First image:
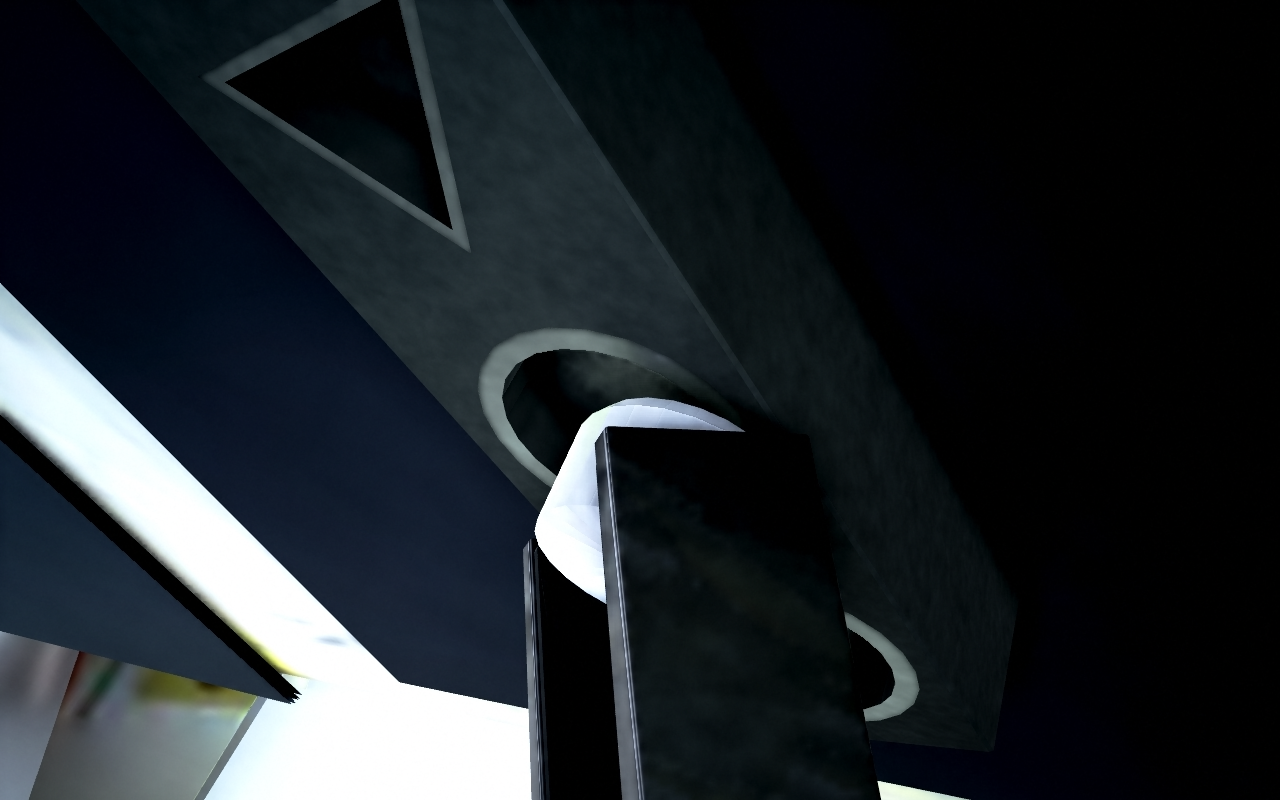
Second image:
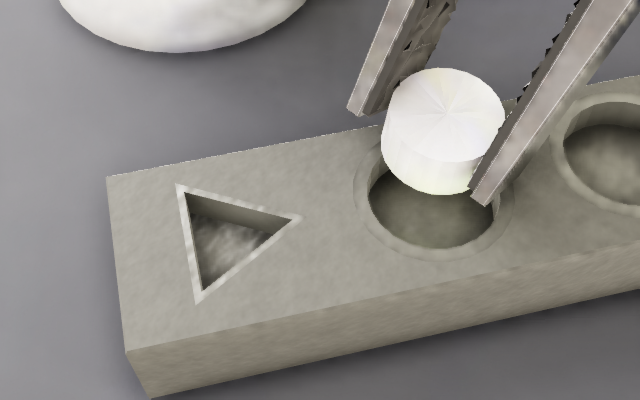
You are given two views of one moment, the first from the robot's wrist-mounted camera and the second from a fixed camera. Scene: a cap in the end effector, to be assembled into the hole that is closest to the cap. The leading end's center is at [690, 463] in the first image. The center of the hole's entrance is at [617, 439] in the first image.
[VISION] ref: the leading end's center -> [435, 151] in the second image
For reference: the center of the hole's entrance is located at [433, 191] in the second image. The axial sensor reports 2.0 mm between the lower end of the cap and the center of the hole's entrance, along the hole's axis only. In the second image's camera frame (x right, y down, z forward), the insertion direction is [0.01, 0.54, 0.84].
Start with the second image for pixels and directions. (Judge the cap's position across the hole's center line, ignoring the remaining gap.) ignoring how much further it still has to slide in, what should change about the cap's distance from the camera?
make it closer
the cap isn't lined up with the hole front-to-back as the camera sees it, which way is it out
back, away from the camera
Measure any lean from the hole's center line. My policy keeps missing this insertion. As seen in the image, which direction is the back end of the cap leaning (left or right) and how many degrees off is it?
Right, 3.4 degrees
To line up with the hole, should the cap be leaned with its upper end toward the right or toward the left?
Its upper end should be leaned toward the left.
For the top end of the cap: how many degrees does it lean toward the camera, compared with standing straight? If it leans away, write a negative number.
+1.6°
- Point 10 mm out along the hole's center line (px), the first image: [589, 498]
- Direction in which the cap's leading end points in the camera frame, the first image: [0.37, -0.76, 0.53]
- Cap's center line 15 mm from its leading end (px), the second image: [446, 116]
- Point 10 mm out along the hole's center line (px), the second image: [437, 168]
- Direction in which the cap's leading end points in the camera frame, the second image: [-0.05, 0.51, 0.86]
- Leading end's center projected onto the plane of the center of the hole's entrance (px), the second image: [434, 156]
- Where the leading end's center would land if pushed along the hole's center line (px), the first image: [695, 451]
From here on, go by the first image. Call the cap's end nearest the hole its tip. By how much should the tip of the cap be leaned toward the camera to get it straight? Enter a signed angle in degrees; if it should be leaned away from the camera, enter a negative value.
-3.8°
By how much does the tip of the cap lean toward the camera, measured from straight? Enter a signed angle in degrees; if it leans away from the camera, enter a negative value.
3.8°
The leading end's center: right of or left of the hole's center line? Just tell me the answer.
Right
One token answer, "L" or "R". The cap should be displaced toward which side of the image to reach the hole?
L
